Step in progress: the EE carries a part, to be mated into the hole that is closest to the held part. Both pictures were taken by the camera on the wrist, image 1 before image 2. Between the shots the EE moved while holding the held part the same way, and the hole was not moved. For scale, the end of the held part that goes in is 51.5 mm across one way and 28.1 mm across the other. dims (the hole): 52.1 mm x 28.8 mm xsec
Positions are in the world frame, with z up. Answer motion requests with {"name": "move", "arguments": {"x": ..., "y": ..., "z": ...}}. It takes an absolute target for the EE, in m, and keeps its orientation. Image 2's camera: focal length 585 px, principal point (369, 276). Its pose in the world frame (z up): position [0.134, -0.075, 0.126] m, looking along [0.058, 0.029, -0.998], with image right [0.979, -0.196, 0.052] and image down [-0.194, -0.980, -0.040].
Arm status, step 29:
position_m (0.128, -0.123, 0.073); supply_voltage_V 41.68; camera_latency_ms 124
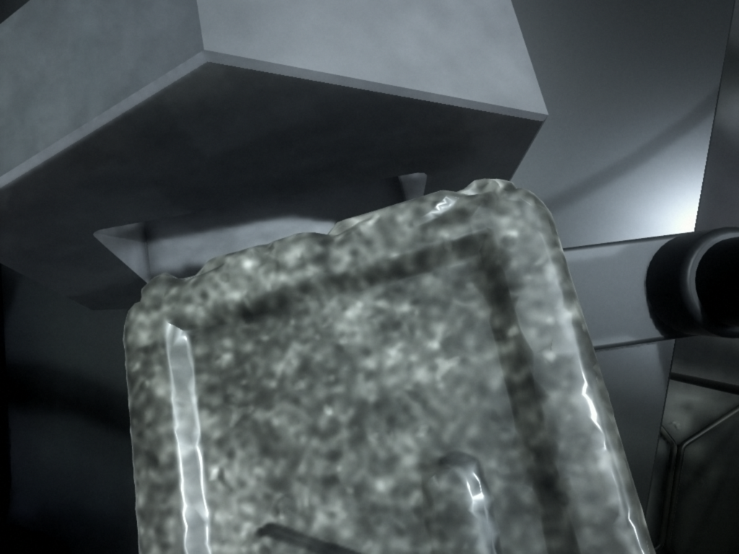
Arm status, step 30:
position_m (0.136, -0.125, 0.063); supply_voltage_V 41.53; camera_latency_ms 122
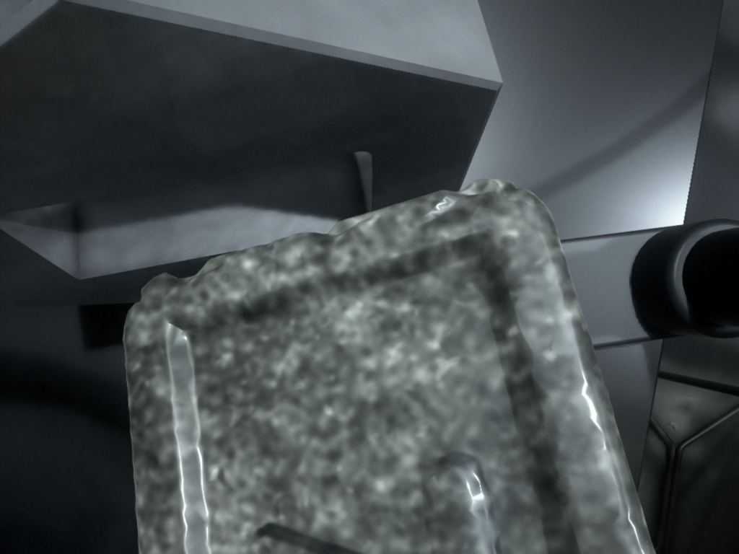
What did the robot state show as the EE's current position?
(0.136, -0.125, 0.063)
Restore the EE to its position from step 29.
{"name": "move", "arguments": {"x": 0.128, "y": -0.123, "z": 0.073}}
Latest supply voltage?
41.53 V
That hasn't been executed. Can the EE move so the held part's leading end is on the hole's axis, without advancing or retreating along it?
{"name": "move", "arguments": {"x": 0.117, "y": -0.128, "z": 0.053}}
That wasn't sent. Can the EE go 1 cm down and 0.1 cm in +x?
{"name": "move", "arguments": {"x": 0.137, "y": -0.125, "z": 0.053}}
